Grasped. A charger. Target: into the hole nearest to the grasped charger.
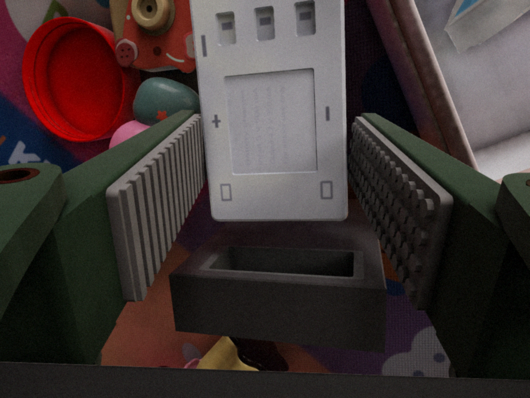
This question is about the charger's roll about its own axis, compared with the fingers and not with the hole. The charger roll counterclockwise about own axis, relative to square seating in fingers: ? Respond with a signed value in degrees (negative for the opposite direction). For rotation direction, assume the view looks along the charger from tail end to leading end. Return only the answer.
-10
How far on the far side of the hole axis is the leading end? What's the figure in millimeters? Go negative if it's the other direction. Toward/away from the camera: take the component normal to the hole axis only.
+7.6
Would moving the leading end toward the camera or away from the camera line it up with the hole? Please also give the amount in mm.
7.6 mm toward
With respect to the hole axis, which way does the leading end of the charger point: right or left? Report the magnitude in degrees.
1° right
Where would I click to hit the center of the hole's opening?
(283, 260)
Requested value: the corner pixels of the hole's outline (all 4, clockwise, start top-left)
(227, 246), (353, 251), (353, 277), (207, 268)
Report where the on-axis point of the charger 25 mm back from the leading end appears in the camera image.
(277, 140)
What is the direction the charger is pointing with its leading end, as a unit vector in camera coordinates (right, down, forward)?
[0.07, 0.97, 0.22]
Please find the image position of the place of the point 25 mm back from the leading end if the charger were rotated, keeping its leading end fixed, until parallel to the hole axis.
(278, 140)
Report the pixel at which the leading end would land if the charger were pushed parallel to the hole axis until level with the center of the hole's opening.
(283, 251)
